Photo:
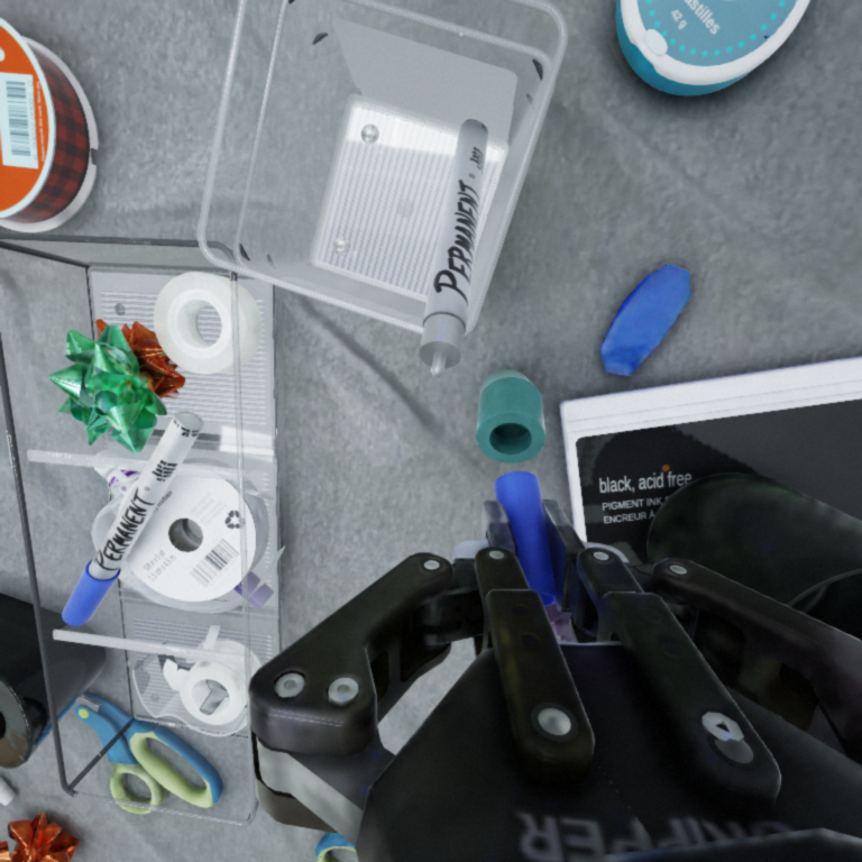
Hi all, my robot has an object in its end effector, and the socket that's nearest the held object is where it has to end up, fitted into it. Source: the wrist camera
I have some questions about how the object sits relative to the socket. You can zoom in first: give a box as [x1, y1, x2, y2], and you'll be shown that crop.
[370, 390, 620, 640]
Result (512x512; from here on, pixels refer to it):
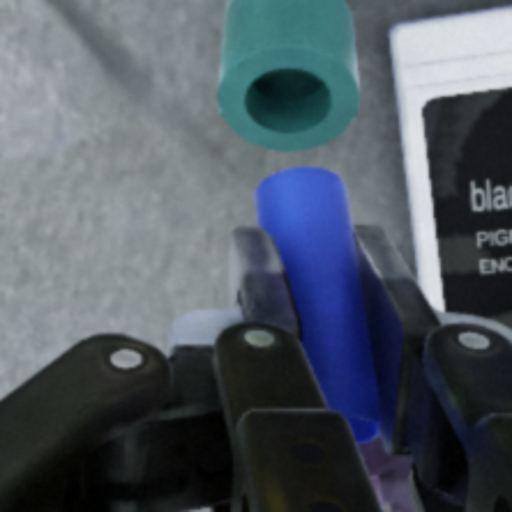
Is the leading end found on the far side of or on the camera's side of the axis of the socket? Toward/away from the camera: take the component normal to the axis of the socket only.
Camera's side
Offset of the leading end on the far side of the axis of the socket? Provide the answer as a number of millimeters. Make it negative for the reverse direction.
-1.9
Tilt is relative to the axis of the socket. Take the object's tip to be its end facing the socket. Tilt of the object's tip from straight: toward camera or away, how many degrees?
Toward, 11°
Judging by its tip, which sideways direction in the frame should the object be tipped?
Right
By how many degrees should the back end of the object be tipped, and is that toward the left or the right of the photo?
7°, toward the left.
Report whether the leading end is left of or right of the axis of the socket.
Right
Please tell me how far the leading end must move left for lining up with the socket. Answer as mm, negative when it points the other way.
+2.2
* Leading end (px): x=299, y=191
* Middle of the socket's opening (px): x=287, y=101
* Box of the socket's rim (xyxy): [244, 68, 331, 133]
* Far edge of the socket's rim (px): x=288, y=133
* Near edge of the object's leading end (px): x=300, y=165
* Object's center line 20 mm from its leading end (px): x=314, y=288
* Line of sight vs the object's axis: 58°
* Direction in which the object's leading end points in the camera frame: [-0.01, -0.77, 0.63]
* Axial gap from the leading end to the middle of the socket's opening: 28.1 mm
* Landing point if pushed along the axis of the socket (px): x=298, y=94
